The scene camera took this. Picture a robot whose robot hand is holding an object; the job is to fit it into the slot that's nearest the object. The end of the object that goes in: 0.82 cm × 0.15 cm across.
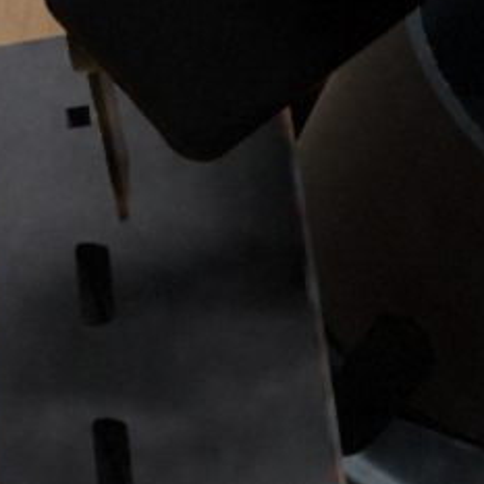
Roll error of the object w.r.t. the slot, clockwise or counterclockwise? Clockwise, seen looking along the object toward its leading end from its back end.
clockwise

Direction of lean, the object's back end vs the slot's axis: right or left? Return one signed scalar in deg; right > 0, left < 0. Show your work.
Leading end at (124, 191)
20 mm back along its center line: (108, 102)
If it were straight, that would be at (94, 104)
The difference has a component of 13.6 px right
At about 10.17 px/mm, that's 13.6 / 10.17 = 1.3 mm
Its back end leans asin(1.3 / 20) = 4° that way, so its leading end points left
Answer: +4

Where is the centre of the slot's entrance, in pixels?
(95, 283)

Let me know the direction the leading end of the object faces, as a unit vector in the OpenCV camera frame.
[0.13, 0.40, 0.91]

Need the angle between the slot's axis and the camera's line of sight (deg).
25°

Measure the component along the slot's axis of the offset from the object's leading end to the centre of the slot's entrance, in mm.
19.9 mm

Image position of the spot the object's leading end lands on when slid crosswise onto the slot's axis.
(65, 210)

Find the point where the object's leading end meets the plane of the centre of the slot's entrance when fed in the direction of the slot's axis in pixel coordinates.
(150, 266)

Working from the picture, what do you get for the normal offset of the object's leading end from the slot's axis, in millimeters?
6.7 mm
